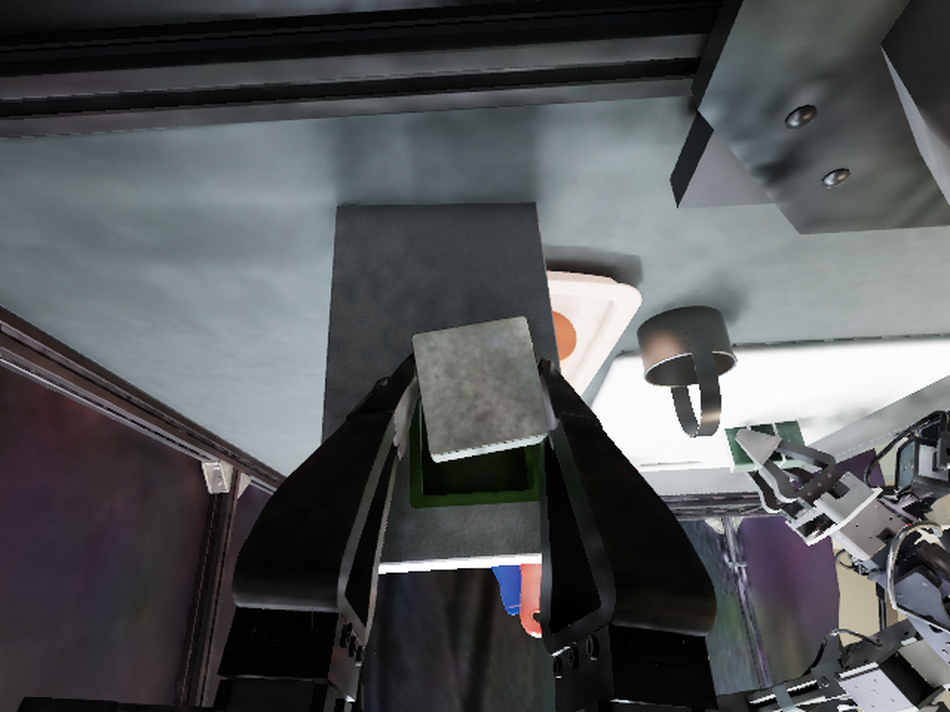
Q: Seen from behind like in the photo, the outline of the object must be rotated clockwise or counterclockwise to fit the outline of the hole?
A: clockwise

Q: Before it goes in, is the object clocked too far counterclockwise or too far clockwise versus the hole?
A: counterclockwise

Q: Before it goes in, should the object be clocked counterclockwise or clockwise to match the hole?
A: clockwise

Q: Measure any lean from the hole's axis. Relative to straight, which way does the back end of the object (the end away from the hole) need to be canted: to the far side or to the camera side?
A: Far side

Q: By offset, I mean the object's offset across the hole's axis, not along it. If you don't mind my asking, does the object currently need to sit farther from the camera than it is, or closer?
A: closer

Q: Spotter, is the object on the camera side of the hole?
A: No

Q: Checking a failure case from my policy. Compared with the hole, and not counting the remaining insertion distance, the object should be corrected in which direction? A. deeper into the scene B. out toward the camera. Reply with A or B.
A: B

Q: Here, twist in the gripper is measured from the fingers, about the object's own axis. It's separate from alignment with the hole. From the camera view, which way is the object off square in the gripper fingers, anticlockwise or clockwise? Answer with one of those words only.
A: anticlockwise
